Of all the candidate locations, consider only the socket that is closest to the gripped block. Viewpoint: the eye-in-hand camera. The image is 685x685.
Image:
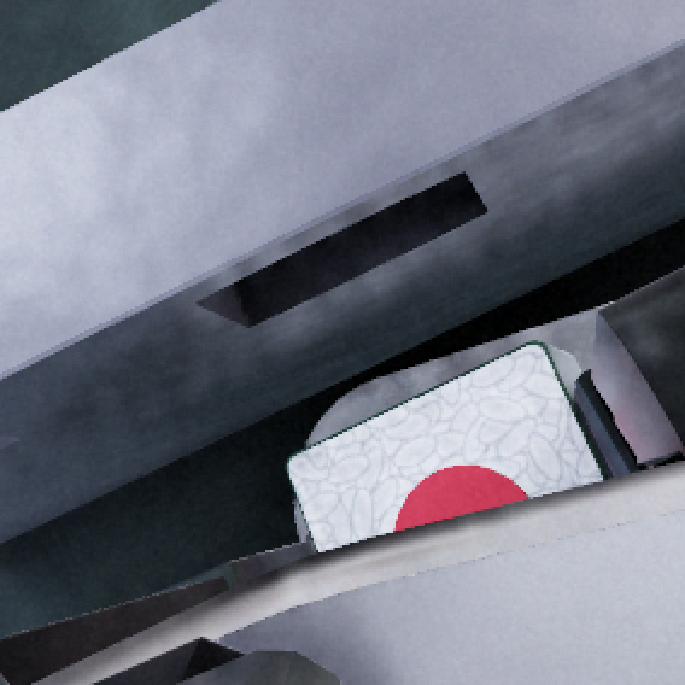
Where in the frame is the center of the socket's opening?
(349, 255)
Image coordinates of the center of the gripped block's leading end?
(431, 401)
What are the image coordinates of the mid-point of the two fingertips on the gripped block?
(457, 493)
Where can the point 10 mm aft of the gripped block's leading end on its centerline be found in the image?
(462, 475)
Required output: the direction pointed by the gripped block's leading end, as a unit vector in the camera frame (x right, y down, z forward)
[-0.37, -0.86, 0.36]
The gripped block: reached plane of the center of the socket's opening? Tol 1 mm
no
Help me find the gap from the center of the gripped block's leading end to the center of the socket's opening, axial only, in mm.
20.5
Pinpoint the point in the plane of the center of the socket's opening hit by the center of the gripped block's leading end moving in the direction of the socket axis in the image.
(369, 260)
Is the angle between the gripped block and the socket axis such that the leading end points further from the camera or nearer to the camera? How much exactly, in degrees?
0.6° nearer
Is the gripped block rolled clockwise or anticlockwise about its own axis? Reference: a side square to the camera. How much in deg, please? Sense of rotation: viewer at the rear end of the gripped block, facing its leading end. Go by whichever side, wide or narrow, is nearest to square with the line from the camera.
13.9° anticlockwise
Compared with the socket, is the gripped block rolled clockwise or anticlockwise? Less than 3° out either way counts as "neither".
anticlockwise
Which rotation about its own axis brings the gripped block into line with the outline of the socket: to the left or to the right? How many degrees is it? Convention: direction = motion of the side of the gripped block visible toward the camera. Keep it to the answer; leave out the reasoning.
6.4° right
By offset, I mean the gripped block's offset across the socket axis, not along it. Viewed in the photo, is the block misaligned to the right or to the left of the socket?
Right
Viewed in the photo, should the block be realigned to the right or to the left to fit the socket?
Left
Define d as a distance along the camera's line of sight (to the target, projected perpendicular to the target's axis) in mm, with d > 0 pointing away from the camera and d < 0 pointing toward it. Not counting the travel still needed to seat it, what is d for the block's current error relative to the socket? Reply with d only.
6.4
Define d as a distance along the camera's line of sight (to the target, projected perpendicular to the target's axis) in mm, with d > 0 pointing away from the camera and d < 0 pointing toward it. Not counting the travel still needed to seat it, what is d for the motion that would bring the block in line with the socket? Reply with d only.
-6.4
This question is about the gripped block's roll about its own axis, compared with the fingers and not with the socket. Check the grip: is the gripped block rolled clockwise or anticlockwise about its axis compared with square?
anticlockwise
